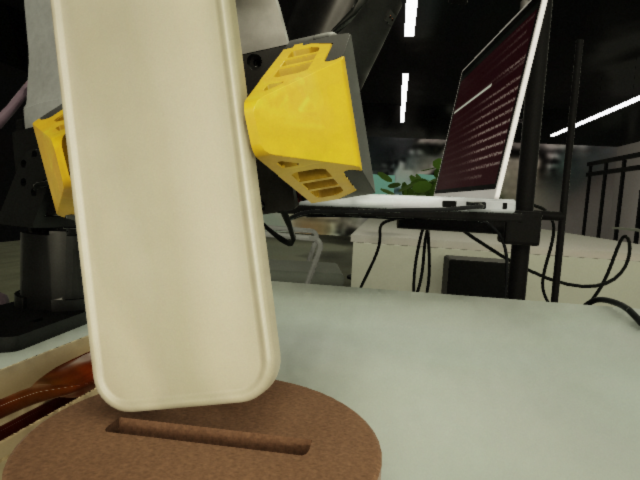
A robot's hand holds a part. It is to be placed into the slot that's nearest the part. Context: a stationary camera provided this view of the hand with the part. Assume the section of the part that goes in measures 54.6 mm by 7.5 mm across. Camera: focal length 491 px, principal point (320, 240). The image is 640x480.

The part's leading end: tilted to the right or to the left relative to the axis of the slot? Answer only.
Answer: right
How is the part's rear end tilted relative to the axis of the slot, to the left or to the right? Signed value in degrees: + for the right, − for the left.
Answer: -9
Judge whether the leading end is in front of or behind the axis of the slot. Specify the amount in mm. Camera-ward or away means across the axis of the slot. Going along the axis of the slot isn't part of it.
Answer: 8.1 mm behind
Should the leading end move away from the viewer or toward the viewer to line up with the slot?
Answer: toward
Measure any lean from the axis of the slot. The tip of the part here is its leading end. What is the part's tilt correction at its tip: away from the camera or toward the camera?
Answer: The tip needs 9° away from the camera.
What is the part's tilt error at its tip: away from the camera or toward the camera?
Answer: The tip is off by 9° toward the camera.
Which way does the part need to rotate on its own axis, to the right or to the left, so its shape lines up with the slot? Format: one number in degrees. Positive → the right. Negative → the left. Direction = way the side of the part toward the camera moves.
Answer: +3
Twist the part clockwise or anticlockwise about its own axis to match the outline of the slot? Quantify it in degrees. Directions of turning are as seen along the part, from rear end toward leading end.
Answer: 3° anticlockwise
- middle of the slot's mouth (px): (207, 435)
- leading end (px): (189, 406)
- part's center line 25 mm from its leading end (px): (178, 318)
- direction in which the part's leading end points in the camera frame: [0.13, 0.99, -0.04]
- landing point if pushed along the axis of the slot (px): (188, 422)
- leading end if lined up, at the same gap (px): (208, 418)
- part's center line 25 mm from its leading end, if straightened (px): (192, 319)
